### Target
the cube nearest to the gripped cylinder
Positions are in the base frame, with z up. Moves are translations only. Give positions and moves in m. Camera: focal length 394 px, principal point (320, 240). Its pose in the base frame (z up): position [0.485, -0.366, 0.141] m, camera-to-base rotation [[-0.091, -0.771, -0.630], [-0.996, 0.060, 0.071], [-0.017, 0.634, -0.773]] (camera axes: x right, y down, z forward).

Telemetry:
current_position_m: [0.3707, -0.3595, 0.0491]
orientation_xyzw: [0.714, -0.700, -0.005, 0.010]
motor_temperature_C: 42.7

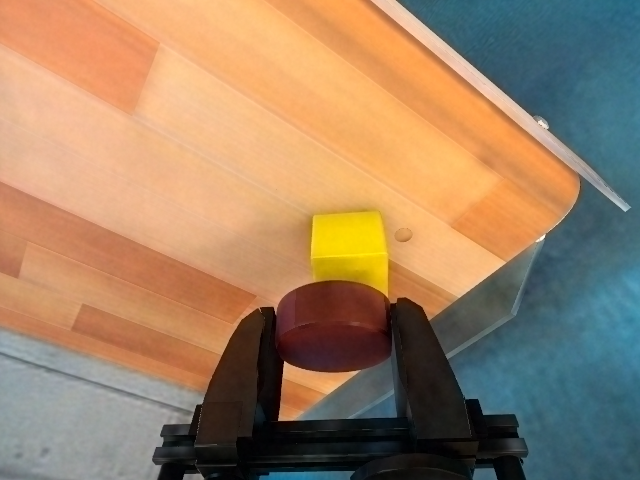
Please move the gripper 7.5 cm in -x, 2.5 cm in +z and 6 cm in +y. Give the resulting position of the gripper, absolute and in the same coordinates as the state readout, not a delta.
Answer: [0.2957, -0.2995, 0.0741]
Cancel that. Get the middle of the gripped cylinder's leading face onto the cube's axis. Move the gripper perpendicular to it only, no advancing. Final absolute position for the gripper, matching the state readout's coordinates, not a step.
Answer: [0.3685, -0.3663, 0.0491]
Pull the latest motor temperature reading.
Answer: 42.7 C
